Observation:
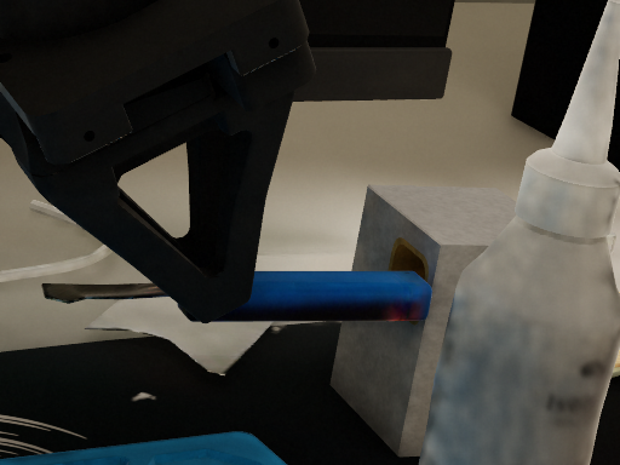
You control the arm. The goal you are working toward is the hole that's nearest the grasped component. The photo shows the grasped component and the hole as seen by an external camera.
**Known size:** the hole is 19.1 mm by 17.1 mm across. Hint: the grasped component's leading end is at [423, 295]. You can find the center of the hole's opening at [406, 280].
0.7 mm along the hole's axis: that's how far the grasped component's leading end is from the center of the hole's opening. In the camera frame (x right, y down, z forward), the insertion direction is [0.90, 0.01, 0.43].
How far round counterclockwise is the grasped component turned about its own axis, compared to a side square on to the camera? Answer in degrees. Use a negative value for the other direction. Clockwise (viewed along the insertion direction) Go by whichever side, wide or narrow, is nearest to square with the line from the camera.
-23
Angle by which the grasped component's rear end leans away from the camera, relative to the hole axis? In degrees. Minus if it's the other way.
-1
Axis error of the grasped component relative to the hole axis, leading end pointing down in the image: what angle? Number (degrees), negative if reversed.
0
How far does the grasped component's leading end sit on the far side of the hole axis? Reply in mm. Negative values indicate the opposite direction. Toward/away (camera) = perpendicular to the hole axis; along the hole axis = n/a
-11.0
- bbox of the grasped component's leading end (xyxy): [410, 271, 435, 319]
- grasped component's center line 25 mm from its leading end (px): [343, 295]
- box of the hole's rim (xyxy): [388, 244, 424, 317]
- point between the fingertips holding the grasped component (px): [216, 299]
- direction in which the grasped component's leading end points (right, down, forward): [0.89, 0.01, 0.45]
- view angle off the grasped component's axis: 60°
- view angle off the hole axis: 61°
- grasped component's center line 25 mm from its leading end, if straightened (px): [342, 295]
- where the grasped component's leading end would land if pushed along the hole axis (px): [425, 295]
